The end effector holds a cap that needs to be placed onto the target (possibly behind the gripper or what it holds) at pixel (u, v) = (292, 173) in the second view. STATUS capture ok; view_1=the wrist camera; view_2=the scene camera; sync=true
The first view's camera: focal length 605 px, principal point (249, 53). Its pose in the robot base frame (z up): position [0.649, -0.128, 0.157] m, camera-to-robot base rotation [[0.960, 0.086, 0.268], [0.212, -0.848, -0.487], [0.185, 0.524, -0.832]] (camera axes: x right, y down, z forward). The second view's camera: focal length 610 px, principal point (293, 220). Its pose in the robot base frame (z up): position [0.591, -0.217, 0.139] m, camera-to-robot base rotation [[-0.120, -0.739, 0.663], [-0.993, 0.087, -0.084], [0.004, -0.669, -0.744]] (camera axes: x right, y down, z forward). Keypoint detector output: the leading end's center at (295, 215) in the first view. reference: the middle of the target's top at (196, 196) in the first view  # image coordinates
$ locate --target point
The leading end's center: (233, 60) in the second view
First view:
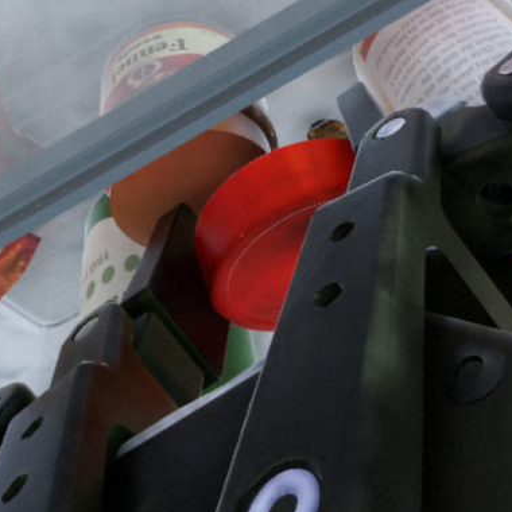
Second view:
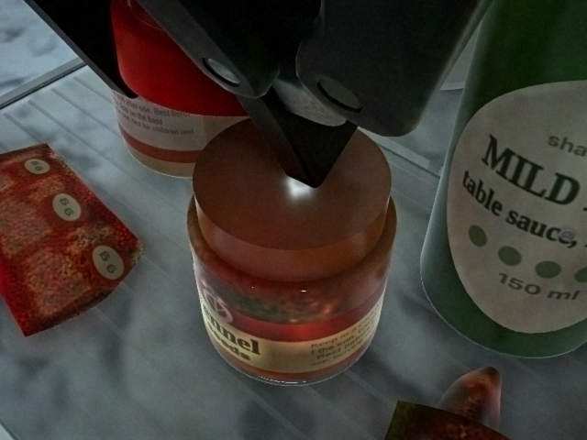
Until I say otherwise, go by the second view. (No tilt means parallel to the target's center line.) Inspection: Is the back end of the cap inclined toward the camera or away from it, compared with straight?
The back end is inclined 8° away from the camera.
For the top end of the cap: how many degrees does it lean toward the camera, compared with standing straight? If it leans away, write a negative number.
-8°
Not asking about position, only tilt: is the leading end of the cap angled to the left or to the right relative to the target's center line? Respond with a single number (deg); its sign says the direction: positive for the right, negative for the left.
-2
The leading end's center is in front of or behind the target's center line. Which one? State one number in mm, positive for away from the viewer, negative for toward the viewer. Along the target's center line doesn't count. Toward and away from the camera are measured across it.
+17.5
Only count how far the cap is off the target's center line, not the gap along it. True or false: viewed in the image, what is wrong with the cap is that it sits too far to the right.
False
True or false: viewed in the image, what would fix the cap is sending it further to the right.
True
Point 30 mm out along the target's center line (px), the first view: (214, 308)
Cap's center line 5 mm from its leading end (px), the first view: (304, 234)
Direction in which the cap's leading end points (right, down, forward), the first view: [-0.30, -0.56, 0.77]
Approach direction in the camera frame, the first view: [-0.18, -0.52, 0.83]
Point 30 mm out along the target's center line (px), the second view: (292, 39)
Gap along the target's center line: 15.0 mm
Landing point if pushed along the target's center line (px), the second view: (238, 119)
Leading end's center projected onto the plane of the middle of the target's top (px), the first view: (279, 167)
